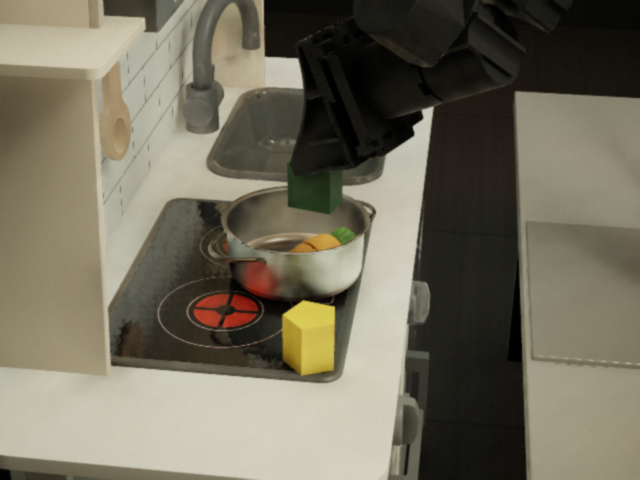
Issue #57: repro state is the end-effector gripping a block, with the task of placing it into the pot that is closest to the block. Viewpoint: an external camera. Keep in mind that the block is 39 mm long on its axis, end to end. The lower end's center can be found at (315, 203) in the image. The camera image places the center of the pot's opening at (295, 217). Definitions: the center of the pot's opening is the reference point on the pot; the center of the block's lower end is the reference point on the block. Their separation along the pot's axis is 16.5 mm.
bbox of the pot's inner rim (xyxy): [225, 187, 366, 251]
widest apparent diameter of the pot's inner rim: 141 px
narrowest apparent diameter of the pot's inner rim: 65 px
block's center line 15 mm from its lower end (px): (315, 187)
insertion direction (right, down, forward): [-0.01, 0.88, 0.47]
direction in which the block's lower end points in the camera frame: [0.01, 0.88, 0.47]
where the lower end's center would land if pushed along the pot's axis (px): (315, 221)
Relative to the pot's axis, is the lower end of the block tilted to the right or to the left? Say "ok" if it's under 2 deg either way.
ok
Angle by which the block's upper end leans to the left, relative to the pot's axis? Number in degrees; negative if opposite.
1
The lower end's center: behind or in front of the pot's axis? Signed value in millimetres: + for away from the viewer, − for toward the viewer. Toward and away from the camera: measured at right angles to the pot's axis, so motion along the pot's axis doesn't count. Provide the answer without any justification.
-7.4
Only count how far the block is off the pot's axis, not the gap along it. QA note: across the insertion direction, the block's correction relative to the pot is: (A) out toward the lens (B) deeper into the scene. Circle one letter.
B
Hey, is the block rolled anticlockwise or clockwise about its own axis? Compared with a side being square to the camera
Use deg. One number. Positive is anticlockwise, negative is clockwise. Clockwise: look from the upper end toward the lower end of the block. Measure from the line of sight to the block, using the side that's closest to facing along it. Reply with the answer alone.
-23
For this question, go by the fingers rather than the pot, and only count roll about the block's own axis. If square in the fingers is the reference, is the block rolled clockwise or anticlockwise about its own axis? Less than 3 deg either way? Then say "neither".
anticlockwise
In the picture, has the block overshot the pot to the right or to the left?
It has overshot to the right.
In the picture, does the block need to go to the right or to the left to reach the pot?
It needs to go to the left.
